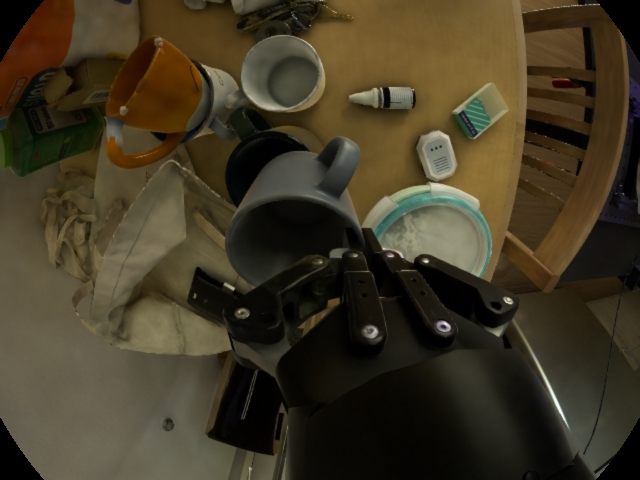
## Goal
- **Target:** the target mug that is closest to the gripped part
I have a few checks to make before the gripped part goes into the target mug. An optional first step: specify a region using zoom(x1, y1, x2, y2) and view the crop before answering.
zoom(180, 70, 430, 320)
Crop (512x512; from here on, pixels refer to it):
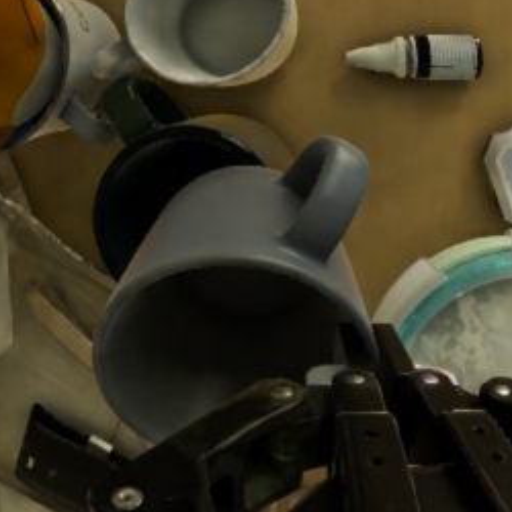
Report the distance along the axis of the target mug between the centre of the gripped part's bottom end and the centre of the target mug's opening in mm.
Hard to tell from this far: about 8 to 34 mm. A closer look would help.
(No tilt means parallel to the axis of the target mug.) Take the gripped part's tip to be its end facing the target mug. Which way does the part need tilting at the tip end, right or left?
Right
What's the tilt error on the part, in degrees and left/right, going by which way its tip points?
6° left
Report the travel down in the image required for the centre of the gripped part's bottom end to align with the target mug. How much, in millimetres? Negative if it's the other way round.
-4.6
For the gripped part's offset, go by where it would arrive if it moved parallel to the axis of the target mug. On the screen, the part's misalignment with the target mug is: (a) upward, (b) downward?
(b) downward
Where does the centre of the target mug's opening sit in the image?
(182, 227)
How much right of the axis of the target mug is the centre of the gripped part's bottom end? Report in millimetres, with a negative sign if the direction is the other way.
32.3
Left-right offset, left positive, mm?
-32.3 mm
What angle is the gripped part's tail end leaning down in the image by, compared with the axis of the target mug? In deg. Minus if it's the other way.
13
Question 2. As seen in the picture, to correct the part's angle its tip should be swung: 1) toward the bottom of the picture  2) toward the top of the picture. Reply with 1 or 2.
1
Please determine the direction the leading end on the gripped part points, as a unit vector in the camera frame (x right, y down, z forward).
[-0.01, -0.65, 0.76]
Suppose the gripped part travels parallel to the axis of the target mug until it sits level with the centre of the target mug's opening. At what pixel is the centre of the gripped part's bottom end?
(251, 237)
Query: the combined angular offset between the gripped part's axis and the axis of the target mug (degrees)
14
